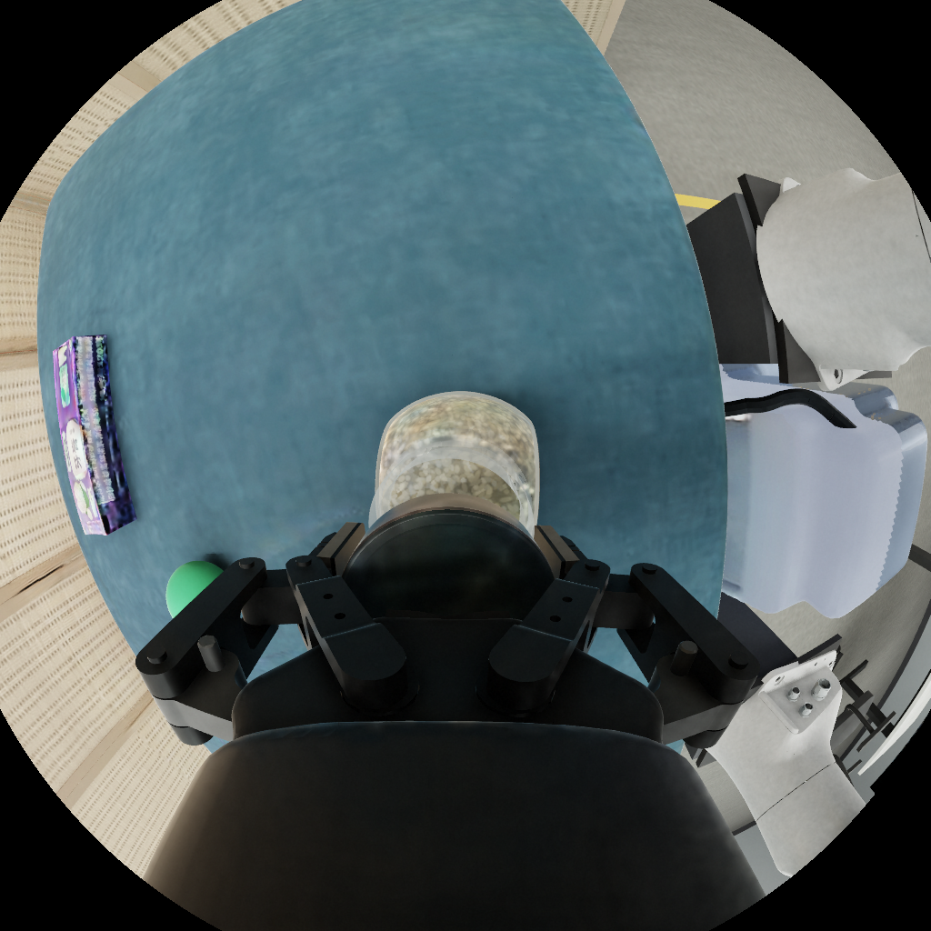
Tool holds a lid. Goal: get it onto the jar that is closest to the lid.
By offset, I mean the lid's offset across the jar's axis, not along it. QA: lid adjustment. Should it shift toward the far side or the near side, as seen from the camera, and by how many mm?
Near side, 13.6 mm
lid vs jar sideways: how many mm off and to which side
2.6 mm, right
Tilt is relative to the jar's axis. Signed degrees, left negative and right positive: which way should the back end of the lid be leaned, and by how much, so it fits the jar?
-4.2°
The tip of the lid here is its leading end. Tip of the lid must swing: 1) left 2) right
2
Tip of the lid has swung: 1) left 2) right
1
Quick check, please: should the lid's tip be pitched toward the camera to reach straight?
Yes
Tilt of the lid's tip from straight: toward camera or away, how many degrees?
Away, 7.2°
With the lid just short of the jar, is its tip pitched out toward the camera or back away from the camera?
Back away from the camera
